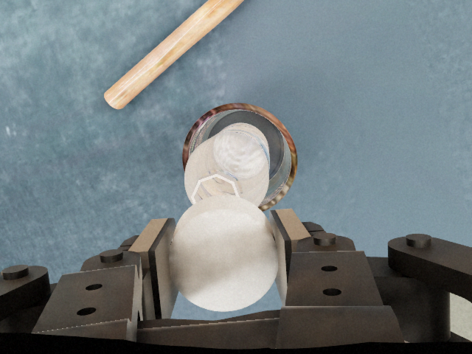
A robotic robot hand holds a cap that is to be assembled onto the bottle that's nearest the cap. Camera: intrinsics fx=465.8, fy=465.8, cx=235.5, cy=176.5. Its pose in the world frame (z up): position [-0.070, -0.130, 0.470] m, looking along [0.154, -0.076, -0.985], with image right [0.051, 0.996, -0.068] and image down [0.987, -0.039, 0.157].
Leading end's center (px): (223, 243)
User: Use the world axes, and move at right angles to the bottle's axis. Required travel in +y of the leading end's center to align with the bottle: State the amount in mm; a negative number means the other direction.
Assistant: -13.4
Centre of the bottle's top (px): (215, 198)
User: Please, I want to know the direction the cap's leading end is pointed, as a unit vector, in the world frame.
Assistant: [-0.10, -0.09, -0.99]
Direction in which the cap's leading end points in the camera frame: [-0.02, -0.25, 0.97]
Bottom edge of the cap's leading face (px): (224, 289)
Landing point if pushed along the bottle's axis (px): (241, 187)
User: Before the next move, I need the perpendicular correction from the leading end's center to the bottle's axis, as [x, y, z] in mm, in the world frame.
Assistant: [5.4, -13.4, 0.0]
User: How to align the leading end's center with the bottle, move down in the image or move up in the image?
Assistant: Down
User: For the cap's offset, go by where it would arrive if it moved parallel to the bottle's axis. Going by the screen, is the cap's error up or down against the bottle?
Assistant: The error is up on the screen.
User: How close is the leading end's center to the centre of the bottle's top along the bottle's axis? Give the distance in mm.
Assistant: Unclear when looking along the axis: about 91 to 116 mm. A look from the side would help.
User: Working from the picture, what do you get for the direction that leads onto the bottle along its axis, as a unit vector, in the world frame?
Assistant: [0.00, 0.00, -1.00]
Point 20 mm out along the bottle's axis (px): (210, 207)
